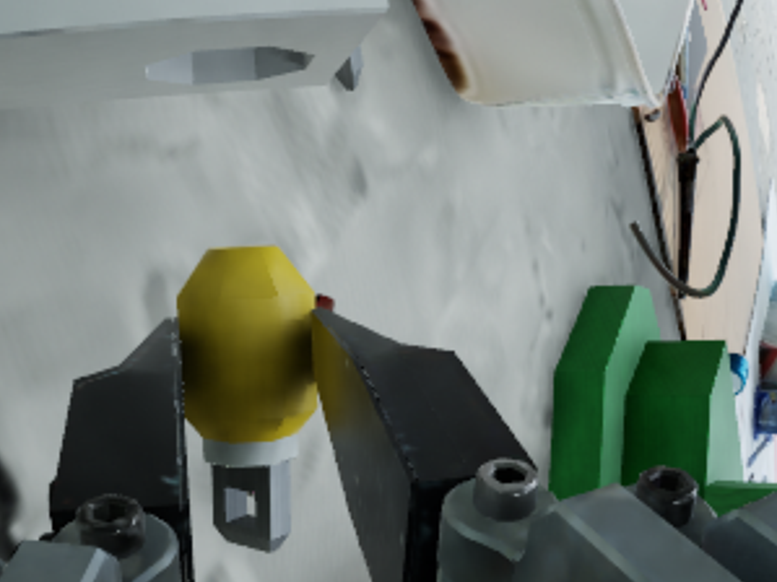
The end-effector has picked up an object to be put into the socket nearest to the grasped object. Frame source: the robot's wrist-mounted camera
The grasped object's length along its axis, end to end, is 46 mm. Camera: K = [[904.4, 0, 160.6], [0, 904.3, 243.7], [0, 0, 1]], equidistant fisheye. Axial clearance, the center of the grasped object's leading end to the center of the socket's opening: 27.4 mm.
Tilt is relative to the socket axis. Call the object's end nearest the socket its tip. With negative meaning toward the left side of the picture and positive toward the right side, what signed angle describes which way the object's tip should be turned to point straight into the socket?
-2°

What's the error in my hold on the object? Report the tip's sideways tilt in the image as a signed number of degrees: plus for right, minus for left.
2°

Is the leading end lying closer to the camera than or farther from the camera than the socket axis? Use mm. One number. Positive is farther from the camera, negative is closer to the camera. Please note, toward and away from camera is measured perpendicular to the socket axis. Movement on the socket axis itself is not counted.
-2.2
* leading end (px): (242, 246)
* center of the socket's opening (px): (228, 67)
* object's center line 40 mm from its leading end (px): (251, 507)
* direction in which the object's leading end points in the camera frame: [-0.04, -1.00, -0.01]
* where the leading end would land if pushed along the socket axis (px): (228, 64)
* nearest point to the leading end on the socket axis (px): (242, 246)
